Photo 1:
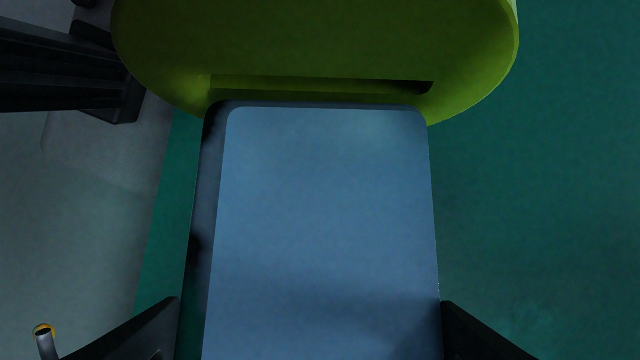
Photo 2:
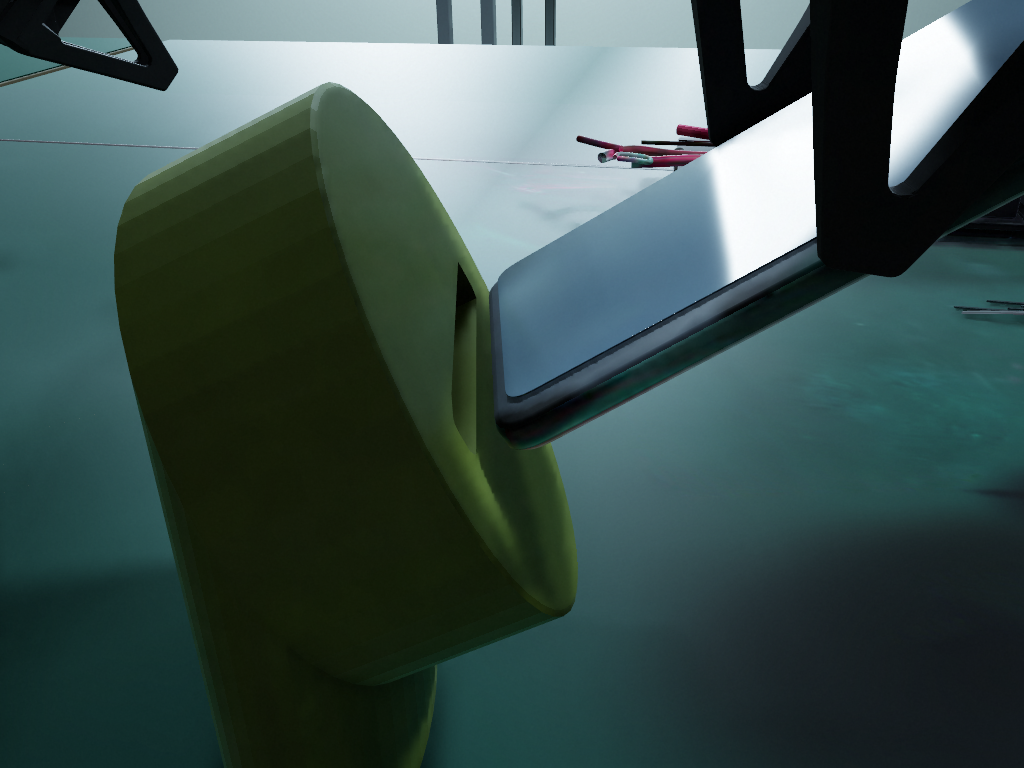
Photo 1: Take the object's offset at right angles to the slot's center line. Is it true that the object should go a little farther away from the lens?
No

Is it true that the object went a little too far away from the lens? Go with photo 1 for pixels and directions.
Yes

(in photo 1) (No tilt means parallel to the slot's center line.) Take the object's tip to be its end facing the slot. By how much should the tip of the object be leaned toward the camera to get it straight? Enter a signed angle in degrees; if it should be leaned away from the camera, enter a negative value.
5°

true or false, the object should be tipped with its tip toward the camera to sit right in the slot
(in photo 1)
true
